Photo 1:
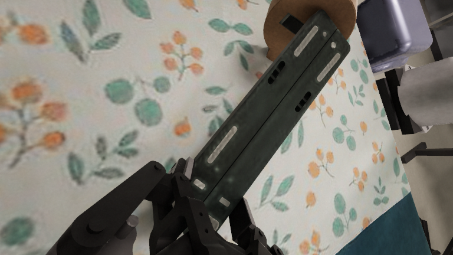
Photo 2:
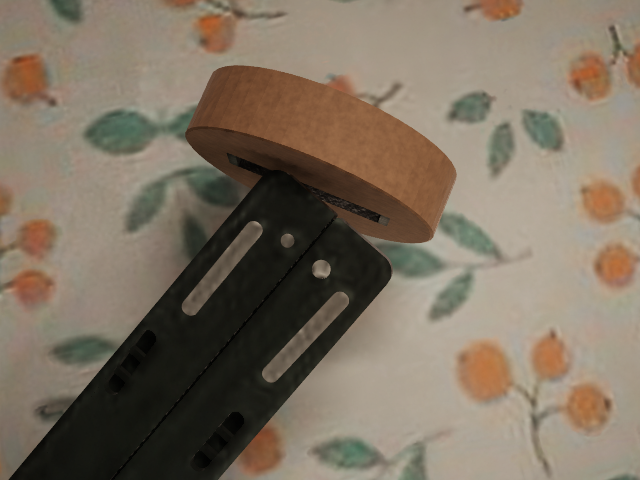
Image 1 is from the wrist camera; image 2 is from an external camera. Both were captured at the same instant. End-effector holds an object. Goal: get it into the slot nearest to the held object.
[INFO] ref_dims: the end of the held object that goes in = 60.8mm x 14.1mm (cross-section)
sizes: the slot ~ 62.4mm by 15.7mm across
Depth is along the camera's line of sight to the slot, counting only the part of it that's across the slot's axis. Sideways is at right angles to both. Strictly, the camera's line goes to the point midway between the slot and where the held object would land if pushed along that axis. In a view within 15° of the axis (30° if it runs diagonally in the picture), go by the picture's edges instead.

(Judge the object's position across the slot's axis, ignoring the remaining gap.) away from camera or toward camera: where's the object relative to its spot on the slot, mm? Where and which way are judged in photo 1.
toward camera, 8.3 mm

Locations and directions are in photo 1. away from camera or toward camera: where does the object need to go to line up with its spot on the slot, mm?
away from camera, 8.3 mm

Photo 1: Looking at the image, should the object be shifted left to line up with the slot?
Yes

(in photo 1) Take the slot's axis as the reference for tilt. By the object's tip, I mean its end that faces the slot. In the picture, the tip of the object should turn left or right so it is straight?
left

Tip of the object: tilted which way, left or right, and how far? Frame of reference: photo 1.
23° to the right

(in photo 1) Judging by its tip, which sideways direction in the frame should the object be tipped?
Left
